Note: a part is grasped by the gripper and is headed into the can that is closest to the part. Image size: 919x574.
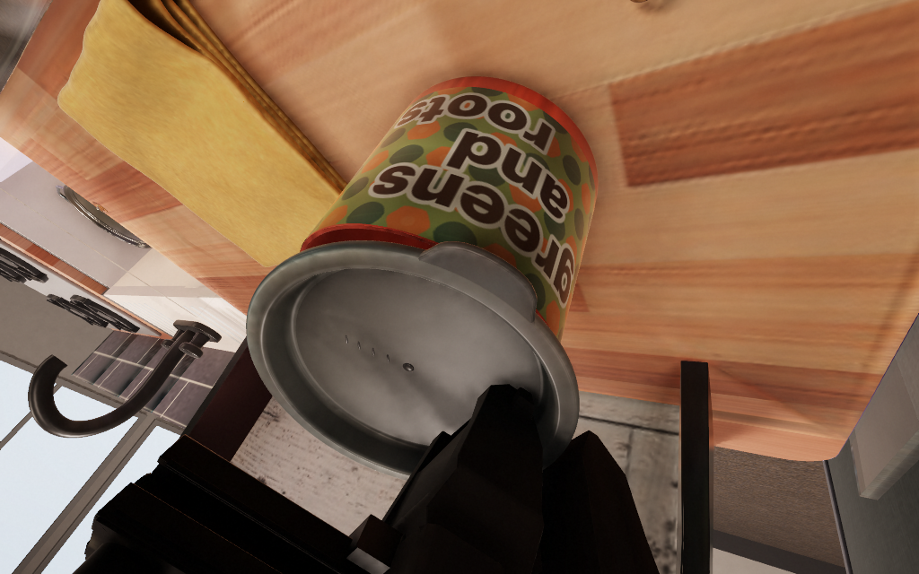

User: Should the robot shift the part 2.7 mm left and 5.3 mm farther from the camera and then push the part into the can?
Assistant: Not yet. Swing the part's rear end 21 deg farther from the camera, pivoting on its leading end. Then make that move, and push it straight in.

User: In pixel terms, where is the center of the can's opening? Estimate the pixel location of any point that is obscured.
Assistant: (422, 322)

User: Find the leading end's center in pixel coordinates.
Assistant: (413, 369)

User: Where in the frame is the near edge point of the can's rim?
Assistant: (452, 253)

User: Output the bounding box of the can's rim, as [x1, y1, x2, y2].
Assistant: [304, 228, 552, 384]

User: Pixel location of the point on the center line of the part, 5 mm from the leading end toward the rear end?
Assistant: (405, 388)

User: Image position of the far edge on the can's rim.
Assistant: (405, 360)

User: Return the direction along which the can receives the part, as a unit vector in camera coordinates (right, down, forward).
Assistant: [0.35, -0.78, 0.52]

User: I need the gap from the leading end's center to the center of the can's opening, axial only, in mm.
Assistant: 13.0

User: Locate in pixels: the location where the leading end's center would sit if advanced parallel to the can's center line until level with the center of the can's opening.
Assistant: (436, 318)

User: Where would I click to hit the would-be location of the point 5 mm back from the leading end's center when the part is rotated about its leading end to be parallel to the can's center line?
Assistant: (402, 391)
